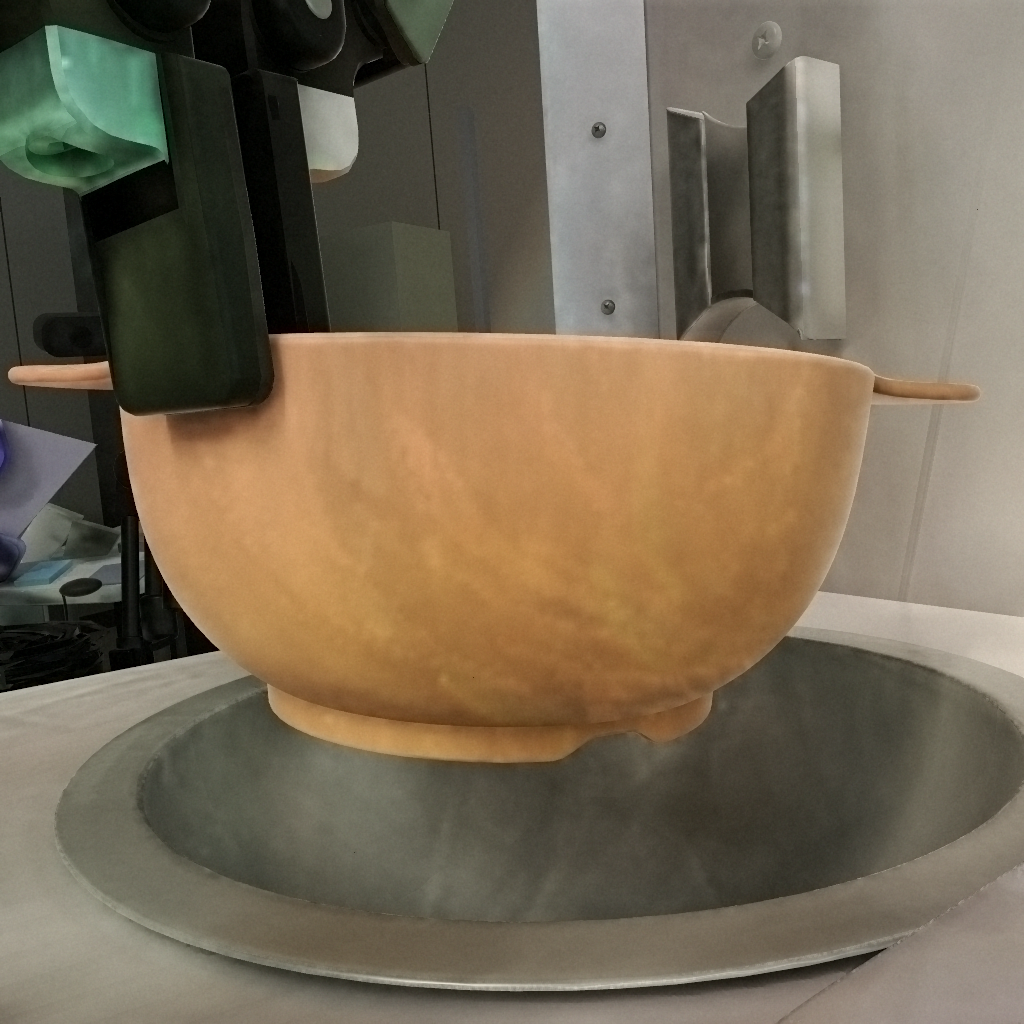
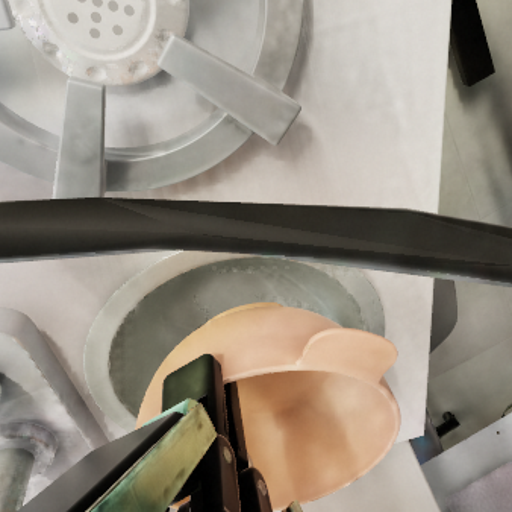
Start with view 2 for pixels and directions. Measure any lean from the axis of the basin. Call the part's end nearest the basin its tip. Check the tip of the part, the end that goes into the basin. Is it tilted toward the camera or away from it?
Toward the camera
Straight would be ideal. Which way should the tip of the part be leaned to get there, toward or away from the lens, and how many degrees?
Away from the lens, 4°
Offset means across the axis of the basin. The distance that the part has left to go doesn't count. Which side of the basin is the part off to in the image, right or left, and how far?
Right, 7.5 mm
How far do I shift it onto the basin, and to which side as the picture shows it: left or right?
7.5 mm to the left
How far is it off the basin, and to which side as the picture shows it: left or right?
7.5 mm to the right
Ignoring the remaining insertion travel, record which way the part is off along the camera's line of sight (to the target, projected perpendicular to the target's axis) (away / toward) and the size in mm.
Toward, 11.8 mm
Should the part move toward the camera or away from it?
away
